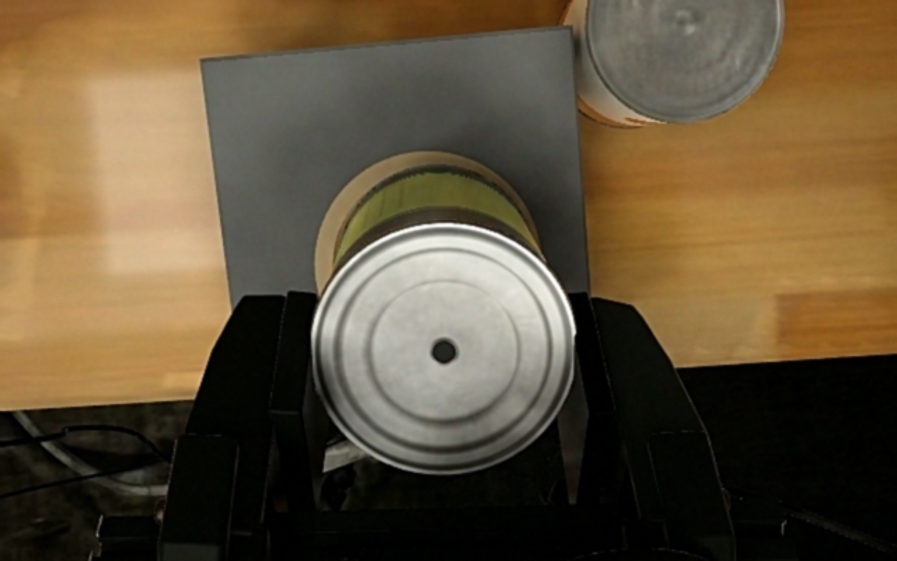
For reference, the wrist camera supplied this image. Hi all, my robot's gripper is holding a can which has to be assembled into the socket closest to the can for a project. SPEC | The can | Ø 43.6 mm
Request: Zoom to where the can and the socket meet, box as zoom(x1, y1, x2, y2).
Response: zoom(160, 80, 560, 480)
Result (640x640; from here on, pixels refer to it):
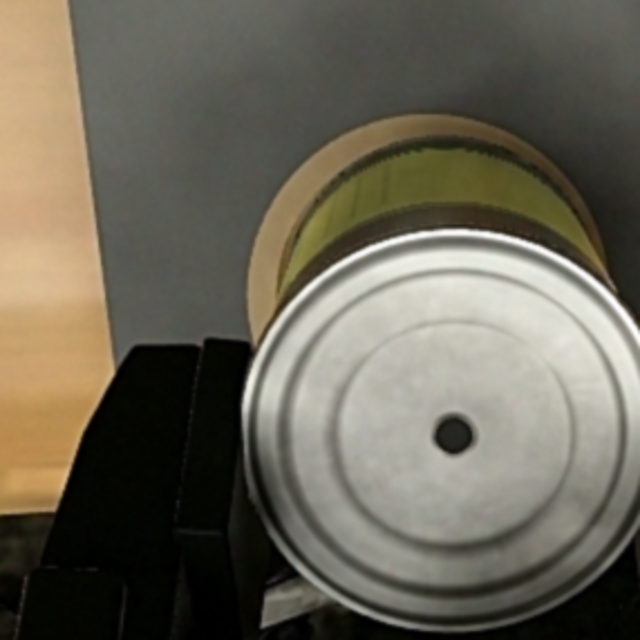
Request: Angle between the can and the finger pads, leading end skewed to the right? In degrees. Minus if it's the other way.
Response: 0
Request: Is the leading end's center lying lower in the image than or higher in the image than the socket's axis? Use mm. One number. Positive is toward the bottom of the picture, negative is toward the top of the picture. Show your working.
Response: Leading end at (442, 288), socket at (428, 297)
Gap along the axis ≈ 10.6 mm
Pushed straight in, it lands at (441, 279)
Its miss has a component of 17.8 px toward the top of the picture
Scale that way ≈ 6.73 px/mm
Offset = 17.8 / 6.73 = 2.6 mm
So: -2.6
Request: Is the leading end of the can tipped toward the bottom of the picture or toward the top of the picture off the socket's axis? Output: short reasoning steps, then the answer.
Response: Leading end at (442, 288)
50 mm back along its center line: (451, 404)
If it were straight, that would be at (444, 346)
The difference has a component of 58.7 px toward the bottom of the picture
At about 9.21 px/mm, that's 58.7 / 9.21 = 6.4 mm
Its back end leans asin(6.4 / 50) = 7° that way, so its leading end points toward the top of the picture
So: Up
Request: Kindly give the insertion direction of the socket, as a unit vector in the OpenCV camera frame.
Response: [-0.02, -0.14, 0.99]
